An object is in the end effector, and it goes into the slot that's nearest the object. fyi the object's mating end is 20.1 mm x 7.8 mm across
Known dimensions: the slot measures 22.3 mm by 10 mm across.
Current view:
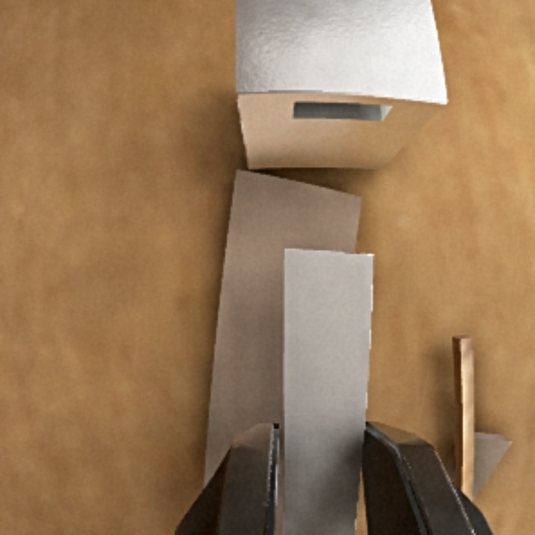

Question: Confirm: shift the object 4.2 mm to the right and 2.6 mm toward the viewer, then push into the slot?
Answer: Not yet. Swing the object's rear end 3.2° to the right, pivoting on its leading end. Roll it 11.0° clockwise, as seen from its rear end. Then make that move, and push it straight in.

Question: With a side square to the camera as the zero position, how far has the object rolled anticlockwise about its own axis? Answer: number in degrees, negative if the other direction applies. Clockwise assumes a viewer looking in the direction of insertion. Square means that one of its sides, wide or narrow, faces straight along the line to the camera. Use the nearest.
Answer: 3.0

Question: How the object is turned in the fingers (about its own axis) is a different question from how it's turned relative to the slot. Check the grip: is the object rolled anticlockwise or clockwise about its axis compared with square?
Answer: anticlockwise

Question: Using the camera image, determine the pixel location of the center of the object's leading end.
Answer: (329, 251)

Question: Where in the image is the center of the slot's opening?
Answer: (341, 111)

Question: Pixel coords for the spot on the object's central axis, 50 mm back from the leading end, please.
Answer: (321, 455)

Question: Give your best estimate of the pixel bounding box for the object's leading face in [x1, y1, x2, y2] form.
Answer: [284, 248, 373, 254]

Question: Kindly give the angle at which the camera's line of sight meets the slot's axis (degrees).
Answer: 66.0°

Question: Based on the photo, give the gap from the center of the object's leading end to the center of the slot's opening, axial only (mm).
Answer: 34.0 mm

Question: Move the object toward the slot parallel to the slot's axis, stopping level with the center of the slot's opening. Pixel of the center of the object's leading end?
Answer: (323, 115)
